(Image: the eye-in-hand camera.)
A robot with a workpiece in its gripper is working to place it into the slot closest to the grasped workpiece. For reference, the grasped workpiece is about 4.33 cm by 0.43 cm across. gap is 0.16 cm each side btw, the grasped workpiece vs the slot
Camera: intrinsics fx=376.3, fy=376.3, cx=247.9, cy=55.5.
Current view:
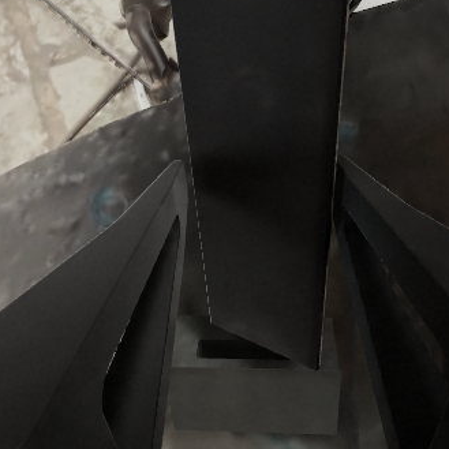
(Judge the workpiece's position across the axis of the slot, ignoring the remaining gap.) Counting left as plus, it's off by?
-5.0 mm
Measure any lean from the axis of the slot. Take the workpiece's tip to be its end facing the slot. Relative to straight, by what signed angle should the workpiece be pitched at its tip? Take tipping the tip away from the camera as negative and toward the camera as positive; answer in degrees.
+6°
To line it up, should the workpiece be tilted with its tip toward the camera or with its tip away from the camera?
Tilt it 6° with its tip toward the camera.
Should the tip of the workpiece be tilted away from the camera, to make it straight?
No
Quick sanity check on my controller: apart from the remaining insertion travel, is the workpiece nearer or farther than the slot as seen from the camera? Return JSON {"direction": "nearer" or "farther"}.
{"direction": "nearer"}
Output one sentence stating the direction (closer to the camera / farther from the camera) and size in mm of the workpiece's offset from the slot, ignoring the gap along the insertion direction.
The workpiece is 11.7 mm closer to the camera.
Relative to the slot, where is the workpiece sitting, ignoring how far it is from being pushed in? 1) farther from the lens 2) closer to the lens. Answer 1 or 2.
2
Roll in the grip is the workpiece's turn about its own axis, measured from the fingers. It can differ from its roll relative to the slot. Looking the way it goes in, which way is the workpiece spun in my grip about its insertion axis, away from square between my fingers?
Clockwise
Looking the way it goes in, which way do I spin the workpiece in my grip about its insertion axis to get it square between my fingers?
Counterclockwise
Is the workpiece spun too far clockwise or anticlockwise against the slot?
clockwise
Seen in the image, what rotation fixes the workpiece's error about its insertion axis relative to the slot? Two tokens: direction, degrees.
anticlockwise 21
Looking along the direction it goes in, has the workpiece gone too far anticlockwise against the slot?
No
